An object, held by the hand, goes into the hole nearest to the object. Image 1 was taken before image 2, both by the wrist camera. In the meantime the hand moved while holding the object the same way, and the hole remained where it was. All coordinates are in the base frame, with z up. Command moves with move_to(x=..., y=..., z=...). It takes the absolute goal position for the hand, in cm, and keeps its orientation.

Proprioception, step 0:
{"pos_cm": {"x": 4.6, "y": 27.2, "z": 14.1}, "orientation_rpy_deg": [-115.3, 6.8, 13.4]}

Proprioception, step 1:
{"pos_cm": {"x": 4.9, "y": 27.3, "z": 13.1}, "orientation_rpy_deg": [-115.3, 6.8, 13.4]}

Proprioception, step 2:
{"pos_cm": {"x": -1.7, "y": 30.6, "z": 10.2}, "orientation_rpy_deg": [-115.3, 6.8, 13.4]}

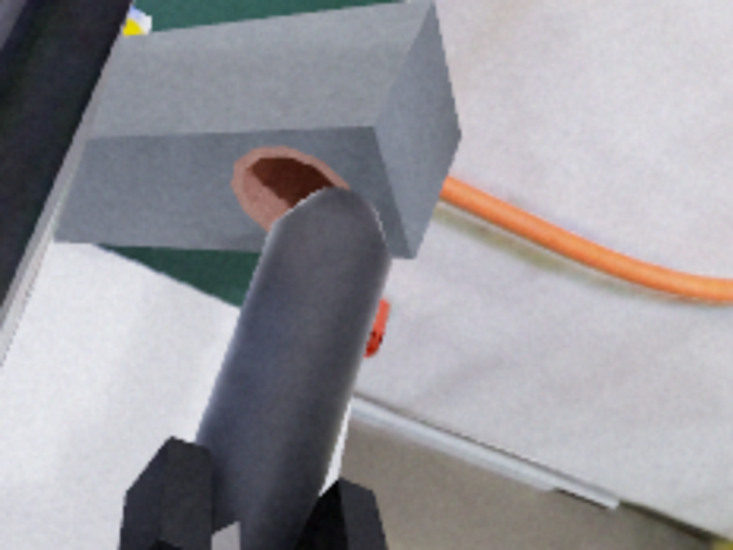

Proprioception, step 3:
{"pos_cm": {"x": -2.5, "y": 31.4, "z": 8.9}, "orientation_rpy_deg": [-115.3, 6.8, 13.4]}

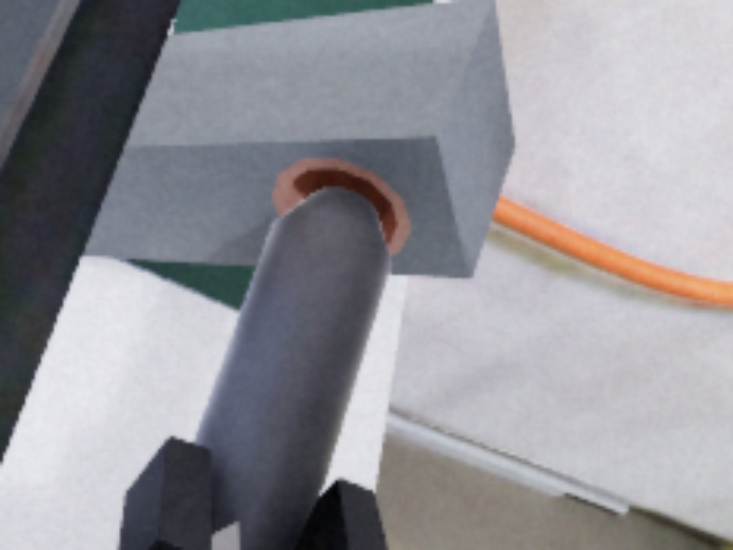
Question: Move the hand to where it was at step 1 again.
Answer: move_to(x=4.9, y=27.3, z=13.1)
